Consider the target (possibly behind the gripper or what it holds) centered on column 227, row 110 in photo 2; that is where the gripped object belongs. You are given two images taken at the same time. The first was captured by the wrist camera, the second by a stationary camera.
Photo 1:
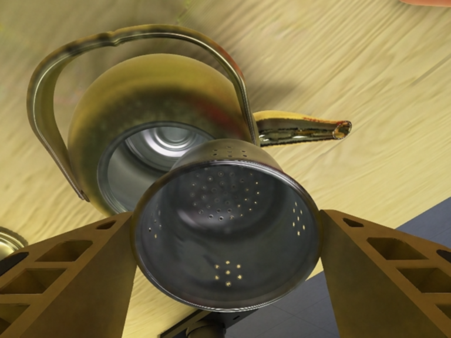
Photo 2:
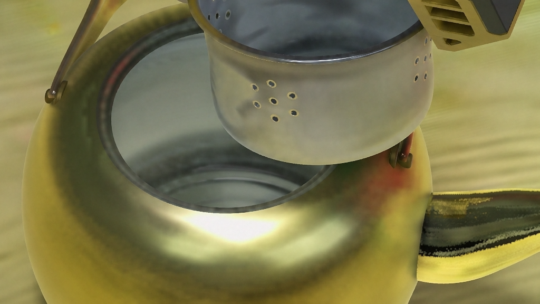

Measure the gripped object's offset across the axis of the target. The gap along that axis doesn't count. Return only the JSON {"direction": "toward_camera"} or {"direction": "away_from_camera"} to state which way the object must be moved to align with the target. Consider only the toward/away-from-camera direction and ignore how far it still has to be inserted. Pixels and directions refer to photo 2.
{"direction": "away_from_camera"}

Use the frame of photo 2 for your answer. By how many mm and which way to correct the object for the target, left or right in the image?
29.0 mm left

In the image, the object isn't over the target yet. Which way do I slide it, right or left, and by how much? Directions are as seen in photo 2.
Left, 29.0 mm

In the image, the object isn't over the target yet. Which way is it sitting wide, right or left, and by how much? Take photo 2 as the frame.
Right, 29.0 mm

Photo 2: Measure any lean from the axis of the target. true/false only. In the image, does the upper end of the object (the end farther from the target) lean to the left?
true

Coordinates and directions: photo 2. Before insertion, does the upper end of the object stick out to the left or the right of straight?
left

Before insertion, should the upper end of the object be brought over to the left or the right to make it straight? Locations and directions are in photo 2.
right

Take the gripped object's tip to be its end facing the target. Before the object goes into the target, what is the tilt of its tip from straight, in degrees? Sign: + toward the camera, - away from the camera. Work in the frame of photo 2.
+12°

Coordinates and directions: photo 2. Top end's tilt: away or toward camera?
away

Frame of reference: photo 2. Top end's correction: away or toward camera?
toward
